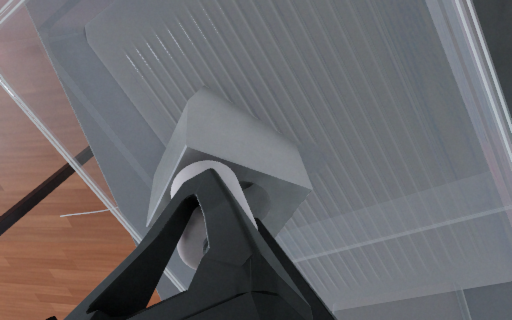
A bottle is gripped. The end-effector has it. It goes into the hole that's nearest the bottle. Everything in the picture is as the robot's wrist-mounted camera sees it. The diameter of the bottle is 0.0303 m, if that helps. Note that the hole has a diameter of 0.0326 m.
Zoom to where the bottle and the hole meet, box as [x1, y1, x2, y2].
[30, 70, 270, 310]
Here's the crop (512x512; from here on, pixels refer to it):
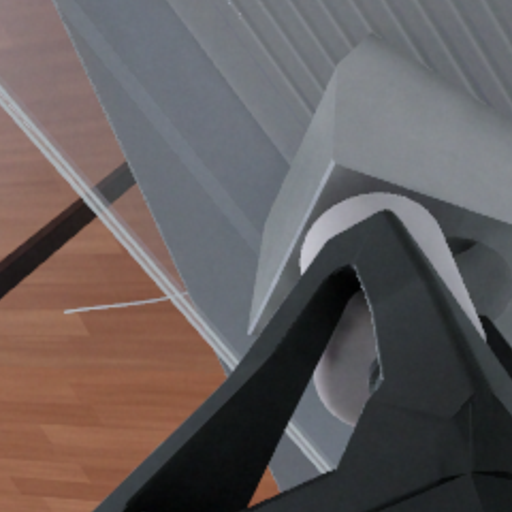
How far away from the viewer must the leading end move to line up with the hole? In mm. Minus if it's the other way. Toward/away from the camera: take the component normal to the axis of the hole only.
+18
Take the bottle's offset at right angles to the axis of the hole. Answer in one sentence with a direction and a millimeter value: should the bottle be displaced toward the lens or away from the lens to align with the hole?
It should be displaced 18 mm away from the lens.
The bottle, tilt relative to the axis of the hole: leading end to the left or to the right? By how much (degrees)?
8.1° left
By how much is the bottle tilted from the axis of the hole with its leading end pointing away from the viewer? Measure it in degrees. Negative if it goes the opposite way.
+6.2
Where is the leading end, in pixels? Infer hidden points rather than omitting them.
(372, 252)
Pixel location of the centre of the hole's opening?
(445, 291)
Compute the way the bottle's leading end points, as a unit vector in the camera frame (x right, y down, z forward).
[-0.26, -0.48, 0.84]
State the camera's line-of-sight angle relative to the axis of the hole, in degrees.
43.6
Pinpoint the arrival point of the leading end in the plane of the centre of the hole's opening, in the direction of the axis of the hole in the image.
(372, 237)
